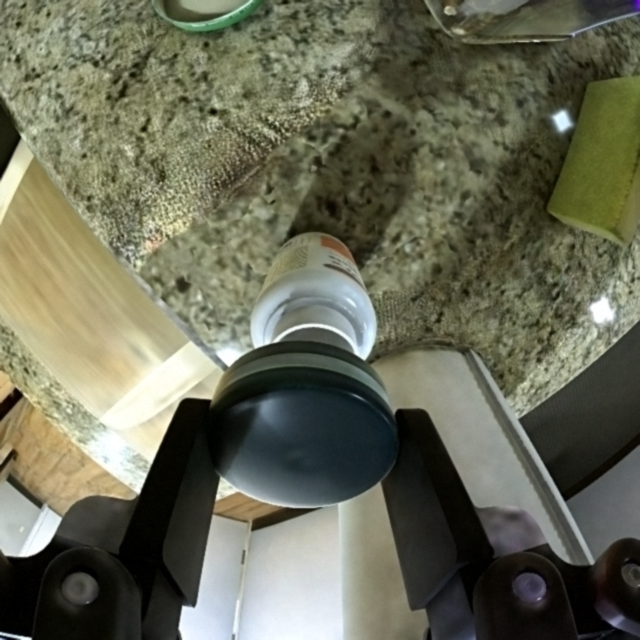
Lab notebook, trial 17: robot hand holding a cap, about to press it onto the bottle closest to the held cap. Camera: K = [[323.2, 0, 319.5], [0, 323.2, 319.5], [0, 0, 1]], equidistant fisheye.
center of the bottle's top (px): (313, 366)
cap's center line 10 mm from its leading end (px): (300, 447)
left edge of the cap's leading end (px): (215, 410)
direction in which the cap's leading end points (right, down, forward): [-0.02, -0.44, 0.90]
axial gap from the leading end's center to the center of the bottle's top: 34.3 mm
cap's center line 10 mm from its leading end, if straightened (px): (300, 447)
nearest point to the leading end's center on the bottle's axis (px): (312, 443)
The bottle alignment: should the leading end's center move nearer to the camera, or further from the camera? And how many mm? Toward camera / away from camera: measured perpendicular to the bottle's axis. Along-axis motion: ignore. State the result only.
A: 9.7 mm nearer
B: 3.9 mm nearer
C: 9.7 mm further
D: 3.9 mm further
C
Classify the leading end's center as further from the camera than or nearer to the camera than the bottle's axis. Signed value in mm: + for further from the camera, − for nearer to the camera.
-9.7
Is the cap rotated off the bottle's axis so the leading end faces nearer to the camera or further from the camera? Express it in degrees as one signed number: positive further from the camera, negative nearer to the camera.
0
